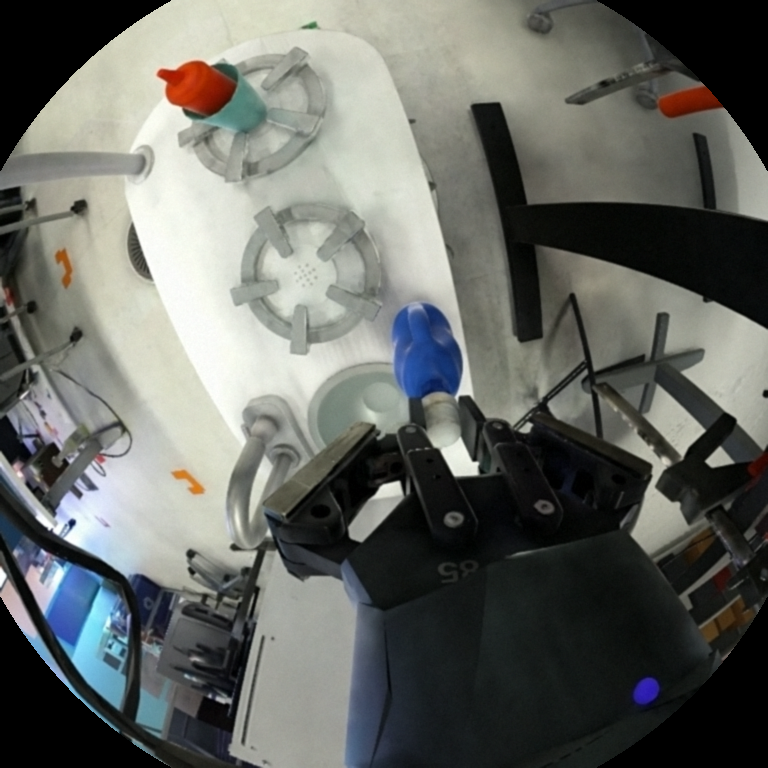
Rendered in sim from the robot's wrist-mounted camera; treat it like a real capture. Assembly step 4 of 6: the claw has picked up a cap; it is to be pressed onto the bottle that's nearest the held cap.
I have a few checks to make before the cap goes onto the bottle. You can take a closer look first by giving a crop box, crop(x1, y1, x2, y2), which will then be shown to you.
crop(390, 350, 490, 450)
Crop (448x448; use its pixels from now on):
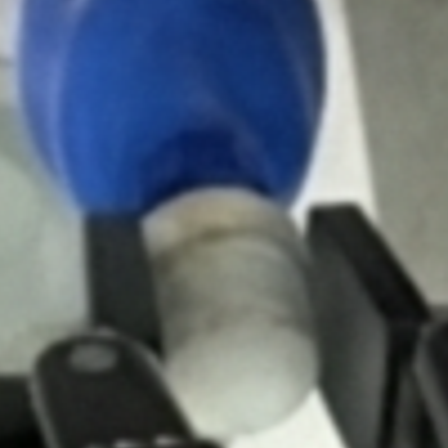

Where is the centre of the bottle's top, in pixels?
(204, 217)

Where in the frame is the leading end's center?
(214, 265)

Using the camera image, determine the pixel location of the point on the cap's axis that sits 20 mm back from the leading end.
(236, 361)

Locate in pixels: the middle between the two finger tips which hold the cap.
(219, 276)

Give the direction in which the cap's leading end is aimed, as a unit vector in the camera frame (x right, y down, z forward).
[0.01, -0.50, 0.87]

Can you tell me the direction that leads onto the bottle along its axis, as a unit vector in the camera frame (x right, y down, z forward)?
[0.02, -0.50, 0.86]

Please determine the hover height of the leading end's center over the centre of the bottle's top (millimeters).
15.0 mm

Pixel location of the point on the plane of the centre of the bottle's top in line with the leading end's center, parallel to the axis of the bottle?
(201, 204)

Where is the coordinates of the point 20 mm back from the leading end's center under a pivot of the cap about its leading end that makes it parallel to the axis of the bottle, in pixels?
(234, 361)

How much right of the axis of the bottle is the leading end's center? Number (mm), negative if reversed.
-0.2

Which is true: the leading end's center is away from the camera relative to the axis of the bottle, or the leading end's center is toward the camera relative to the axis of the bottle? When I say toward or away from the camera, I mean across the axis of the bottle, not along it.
Toward

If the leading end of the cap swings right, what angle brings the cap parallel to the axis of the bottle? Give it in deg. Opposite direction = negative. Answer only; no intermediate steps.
1
